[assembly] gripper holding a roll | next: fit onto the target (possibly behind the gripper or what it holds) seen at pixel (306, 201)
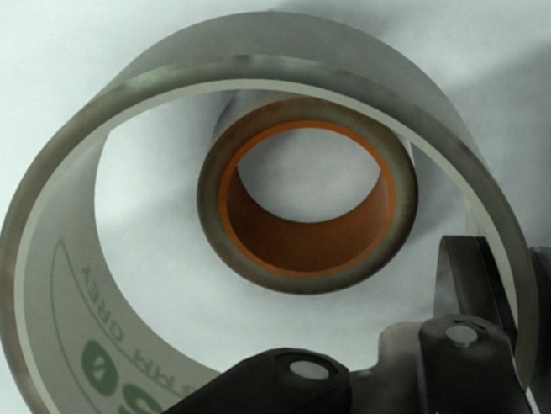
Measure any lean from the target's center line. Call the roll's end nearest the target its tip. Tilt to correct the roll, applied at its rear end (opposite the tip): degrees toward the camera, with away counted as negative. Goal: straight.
-7°
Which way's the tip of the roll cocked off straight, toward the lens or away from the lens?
Away
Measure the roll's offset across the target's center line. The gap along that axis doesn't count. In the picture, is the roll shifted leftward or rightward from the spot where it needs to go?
It's shifted leftward.
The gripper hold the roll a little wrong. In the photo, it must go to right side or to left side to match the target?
Right side
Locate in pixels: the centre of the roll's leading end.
[278, 220]
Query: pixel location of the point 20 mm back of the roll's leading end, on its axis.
[273, 257]
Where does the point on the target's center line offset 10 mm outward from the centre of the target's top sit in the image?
[305, 222]
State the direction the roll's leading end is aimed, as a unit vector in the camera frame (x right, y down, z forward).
[0.05, -0.29, 0.95]
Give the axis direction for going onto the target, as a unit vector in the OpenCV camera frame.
[0.05, -0.40, 0.91]
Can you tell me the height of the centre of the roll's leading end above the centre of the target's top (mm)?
9
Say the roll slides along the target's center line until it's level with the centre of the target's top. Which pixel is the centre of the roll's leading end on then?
[281, 200]
